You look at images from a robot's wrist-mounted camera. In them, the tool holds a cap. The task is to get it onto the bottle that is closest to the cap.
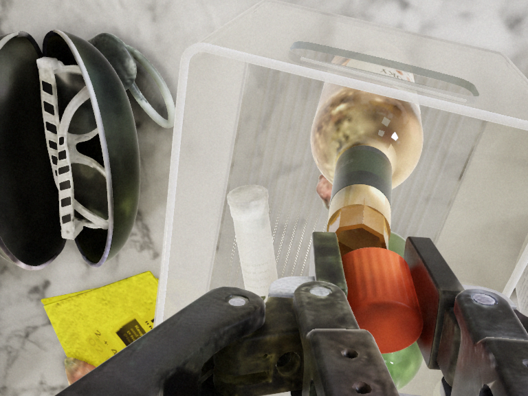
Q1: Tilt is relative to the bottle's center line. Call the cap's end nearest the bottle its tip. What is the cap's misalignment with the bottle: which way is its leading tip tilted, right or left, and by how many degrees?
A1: Left, 9.0 degrees
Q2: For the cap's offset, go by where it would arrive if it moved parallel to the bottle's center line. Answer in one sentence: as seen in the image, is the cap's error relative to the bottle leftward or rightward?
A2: Its error is rightward.
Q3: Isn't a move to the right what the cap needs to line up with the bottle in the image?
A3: No
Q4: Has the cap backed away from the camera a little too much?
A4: Yes
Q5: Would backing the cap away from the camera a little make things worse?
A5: Yes
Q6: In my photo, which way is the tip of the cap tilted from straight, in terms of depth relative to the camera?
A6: Toward the camera
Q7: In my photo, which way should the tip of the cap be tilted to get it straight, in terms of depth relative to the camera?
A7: Away from the camera
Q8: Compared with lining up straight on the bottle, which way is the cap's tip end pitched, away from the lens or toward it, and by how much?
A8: Toward the lens, 10.4°
